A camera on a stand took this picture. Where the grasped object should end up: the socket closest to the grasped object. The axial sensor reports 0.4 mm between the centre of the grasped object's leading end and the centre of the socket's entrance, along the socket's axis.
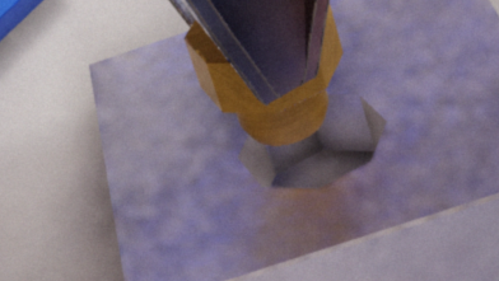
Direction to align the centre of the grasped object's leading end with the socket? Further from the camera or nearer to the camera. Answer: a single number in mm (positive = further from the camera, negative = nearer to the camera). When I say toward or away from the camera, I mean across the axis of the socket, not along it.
-6.5
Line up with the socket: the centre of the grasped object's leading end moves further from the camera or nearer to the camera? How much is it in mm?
Nearer, 6.5 mm
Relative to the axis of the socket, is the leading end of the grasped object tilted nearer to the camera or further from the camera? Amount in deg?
Nearer, 0.6 degrees
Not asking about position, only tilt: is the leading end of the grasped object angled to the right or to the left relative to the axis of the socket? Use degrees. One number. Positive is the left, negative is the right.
1.1
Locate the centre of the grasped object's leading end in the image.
[287, 121]
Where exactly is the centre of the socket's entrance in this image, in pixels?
[311, 139]
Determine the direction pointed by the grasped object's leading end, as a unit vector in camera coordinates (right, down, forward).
[0.30, 0.79, 0.54]
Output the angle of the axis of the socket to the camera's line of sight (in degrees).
52.1 degrees
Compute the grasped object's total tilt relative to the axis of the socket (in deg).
1.2 degrees
